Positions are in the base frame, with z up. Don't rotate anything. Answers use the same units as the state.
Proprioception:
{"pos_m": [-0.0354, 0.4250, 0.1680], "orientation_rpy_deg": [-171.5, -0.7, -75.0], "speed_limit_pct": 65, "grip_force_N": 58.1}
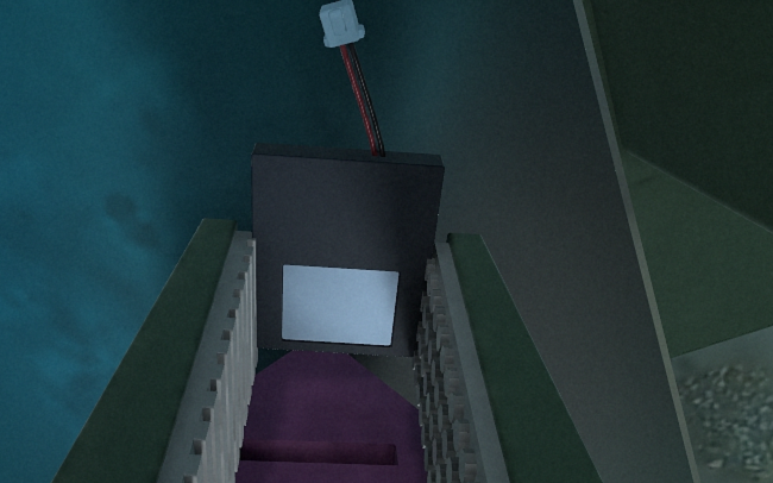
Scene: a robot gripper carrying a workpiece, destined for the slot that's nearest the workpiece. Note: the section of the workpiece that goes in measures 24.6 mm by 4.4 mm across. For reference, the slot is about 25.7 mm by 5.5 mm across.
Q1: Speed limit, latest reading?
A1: 65%

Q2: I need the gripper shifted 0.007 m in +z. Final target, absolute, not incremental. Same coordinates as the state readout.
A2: [-0.0354, 0.4250, 0.1750]
